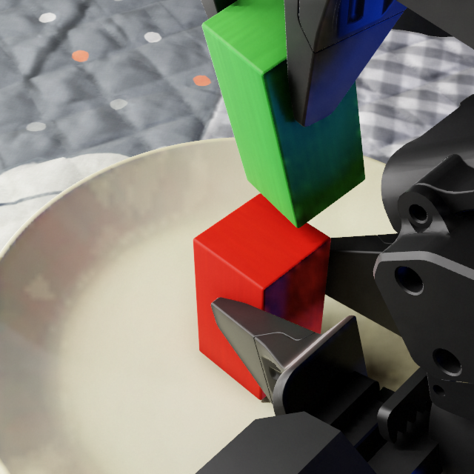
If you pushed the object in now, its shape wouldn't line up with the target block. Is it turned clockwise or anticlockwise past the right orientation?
It's turned clockwise past it.
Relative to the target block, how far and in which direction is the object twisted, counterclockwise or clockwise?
It's twisted 10° clockwise.
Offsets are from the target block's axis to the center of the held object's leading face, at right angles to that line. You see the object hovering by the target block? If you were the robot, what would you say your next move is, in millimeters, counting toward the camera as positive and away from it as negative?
+17.1 mm
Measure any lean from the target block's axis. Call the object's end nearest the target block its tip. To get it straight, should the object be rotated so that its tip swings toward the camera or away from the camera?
Toward the camera
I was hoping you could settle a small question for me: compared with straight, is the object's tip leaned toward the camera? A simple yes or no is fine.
No
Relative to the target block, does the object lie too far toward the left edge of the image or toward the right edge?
It lies too far toward the right edge.
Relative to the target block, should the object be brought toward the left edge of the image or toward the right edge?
It should be brought toward the left edge.
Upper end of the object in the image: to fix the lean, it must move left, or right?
right
